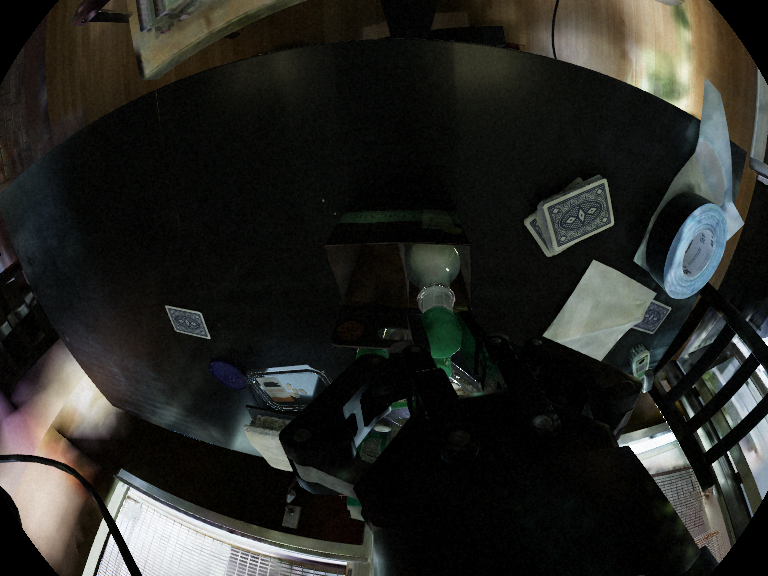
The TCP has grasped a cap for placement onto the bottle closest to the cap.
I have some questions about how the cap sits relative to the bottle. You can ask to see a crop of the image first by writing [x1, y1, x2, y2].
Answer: [380, 270, 480, 370]
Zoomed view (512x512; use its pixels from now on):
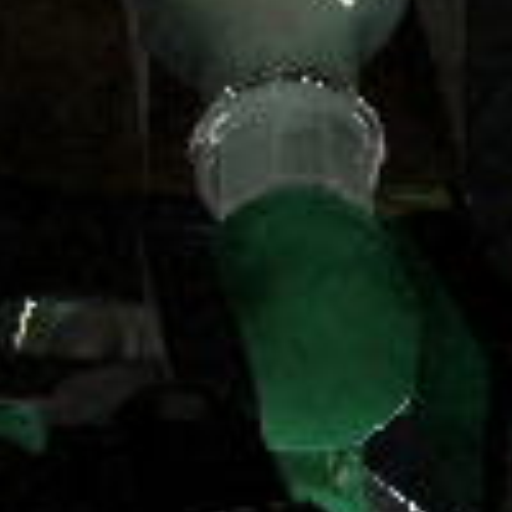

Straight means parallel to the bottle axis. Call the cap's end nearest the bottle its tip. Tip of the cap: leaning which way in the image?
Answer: Left

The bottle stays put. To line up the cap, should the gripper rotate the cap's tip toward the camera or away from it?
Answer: Rotate the tip 8° toward the camera.

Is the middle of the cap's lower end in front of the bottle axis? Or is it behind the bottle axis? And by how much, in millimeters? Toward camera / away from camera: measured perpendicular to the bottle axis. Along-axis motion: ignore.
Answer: in front, 4.0 mm

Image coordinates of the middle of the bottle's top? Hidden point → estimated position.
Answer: (295, 236)

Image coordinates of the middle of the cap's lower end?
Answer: (291, 279)

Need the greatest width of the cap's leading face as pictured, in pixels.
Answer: 209 px

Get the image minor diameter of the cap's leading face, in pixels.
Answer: 171 px

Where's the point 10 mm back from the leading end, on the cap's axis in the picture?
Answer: (307, 326)

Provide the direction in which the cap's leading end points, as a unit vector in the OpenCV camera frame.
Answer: [-0.03, -0.43, 0.90]

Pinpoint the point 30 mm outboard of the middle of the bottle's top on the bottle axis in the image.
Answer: (311, 406)

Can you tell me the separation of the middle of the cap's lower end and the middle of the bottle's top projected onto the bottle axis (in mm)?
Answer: 12.6 mm

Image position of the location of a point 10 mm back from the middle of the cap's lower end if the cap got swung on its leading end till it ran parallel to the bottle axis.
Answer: (297, 336)

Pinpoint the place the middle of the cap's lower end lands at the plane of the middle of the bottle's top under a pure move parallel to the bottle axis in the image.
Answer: (285, 212)
